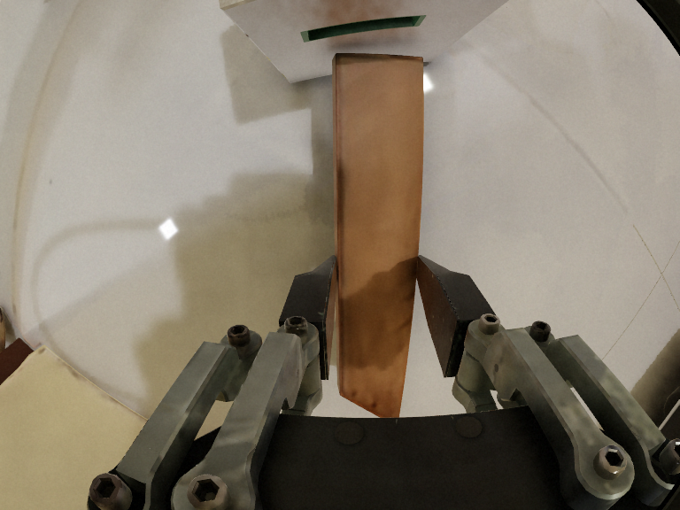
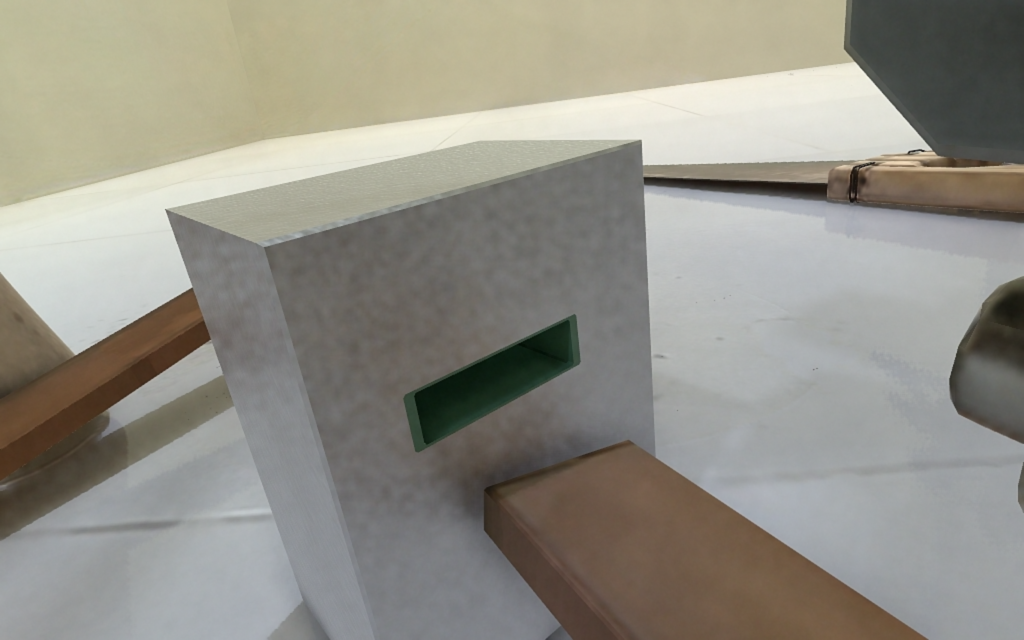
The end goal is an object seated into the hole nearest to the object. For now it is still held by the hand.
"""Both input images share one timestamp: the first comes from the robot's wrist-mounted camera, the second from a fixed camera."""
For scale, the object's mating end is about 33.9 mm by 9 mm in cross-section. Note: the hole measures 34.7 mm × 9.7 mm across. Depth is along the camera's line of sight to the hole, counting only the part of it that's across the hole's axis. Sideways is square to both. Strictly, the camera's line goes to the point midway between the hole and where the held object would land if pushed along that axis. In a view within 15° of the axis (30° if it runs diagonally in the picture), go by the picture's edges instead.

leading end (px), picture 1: (378, 55)
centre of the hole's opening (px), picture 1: (363, 26)
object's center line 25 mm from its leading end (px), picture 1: (378, 117)
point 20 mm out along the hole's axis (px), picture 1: (376, 84)
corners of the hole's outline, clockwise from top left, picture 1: (306, 31), (420, 15), (413, 26), (309, 40)
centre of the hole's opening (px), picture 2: (502, 377)
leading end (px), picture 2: (558, 479)
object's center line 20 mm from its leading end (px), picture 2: (627, 539)
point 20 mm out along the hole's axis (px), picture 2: (585, 415)
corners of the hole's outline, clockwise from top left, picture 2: (413, 393), (569, 319), (573, 364), (424, 445)
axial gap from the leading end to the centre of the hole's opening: 4.3 mm
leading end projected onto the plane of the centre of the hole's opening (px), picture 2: (543, 470)
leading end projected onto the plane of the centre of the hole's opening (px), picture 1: (375, 45)

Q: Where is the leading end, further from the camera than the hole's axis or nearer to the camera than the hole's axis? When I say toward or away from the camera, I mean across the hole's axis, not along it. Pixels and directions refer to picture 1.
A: further

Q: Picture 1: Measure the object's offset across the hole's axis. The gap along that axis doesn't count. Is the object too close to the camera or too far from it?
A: Too far

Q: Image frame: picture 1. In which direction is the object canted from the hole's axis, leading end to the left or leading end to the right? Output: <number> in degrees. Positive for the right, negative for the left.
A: 10

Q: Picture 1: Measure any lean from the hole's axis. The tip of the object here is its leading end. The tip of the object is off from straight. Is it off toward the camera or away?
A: away

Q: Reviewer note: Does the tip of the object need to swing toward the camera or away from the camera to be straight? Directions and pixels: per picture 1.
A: The tip needs to swing 2° toward the camera.

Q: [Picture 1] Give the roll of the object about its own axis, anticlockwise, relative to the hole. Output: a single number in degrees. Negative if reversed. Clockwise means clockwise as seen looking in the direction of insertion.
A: -9

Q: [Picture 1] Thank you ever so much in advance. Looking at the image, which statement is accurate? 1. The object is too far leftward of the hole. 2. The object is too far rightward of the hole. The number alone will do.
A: 2

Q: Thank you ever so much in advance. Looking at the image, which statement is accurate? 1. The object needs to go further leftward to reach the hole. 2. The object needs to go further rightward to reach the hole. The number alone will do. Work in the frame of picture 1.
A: 1
